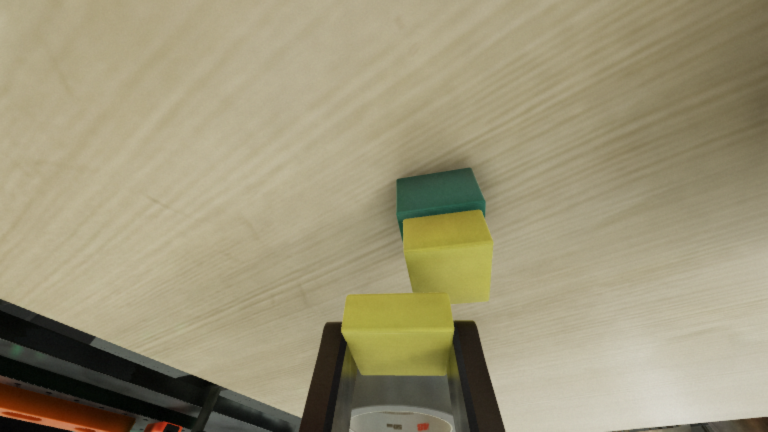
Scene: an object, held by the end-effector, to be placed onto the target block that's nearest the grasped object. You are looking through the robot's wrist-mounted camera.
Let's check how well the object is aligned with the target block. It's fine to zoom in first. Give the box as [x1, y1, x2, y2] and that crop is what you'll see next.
[240, 92, 580, 432]
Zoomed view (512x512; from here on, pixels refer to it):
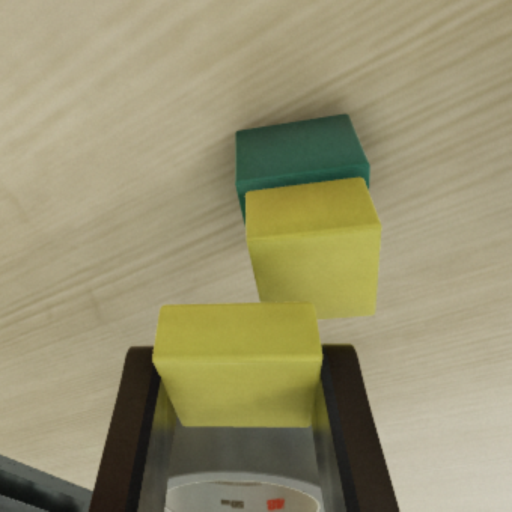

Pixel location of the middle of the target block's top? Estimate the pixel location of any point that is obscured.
(316, 282)

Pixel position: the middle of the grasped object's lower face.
(240, 342)

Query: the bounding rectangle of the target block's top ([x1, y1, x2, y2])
[245, 225, 384, 326]

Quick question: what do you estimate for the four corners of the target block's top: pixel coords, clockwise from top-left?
(245, 241), (384, 225), (377, 317), (264, 326)

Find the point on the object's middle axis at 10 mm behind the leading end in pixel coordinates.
(241, 393)

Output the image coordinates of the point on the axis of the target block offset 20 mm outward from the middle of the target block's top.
(332, 367)

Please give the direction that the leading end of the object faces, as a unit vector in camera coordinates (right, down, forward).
[0.03, -0.68, 0.73]

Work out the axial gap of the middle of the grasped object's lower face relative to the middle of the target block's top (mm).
15 mm

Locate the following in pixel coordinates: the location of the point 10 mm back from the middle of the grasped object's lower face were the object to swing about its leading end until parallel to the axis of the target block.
(241, 392)

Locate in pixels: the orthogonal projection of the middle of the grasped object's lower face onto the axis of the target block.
(327, 341)

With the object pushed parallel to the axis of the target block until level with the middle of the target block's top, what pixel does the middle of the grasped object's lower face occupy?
(240, 284)

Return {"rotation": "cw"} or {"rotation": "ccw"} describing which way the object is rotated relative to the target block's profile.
{"rotation": "cw"}

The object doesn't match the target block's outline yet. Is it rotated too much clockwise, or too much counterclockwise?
It's rotated too much clockwise.

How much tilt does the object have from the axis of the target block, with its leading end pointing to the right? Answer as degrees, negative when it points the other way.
0

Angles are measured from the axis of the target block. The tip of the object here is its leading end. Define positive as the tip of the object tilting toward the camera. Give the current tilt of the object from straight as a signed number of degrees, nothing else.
3

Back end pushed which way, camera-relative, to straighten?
Toward the camera.

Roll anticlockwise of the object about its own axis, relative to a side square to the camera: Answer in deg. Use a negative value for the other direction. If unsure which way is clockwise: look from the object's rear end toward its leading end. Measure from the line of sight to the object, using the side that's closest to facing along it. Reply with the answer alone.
3

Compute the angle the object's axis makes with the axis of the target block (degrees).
3°
